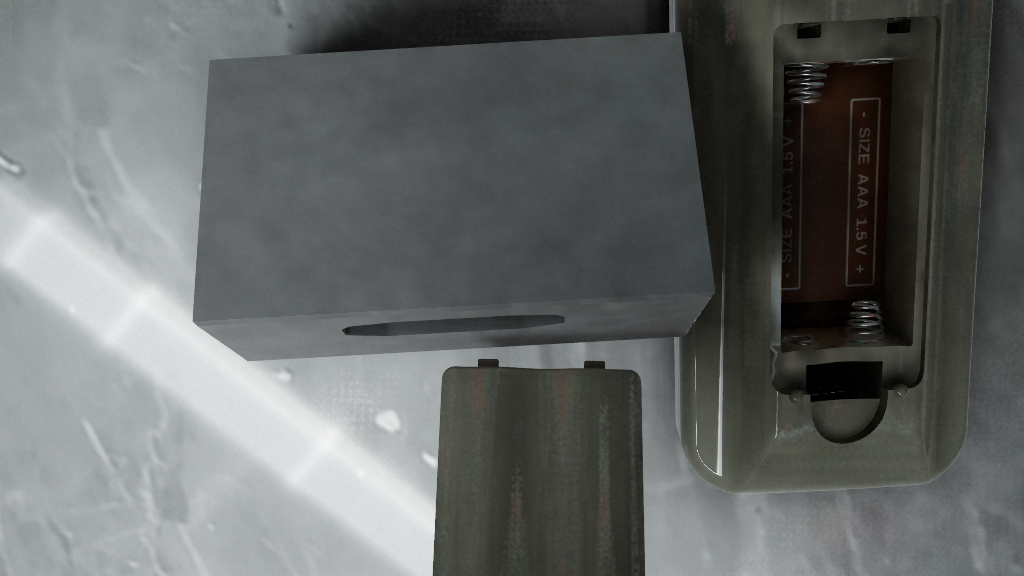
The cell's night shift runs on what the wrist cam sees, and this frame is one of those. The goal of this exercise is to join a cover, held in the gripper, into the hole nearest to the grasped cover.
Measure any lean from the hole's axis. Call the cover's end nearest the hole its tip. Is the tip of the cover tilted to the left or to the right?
The tip is tilted to the right.
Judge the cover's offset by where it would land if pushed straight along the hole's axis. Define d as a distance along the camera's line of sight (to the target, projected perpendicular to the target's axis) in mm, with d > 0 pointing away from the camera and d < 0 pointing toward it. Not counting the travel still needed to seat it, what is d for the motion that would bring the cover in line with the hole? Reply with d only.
-1
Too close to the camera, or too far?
Too far.
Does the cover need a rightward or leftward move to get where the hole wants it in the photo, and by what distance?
Leftward, 11 mm
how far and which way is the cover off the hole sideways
11 mm right
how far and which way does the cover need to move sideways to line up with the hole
11 mm left
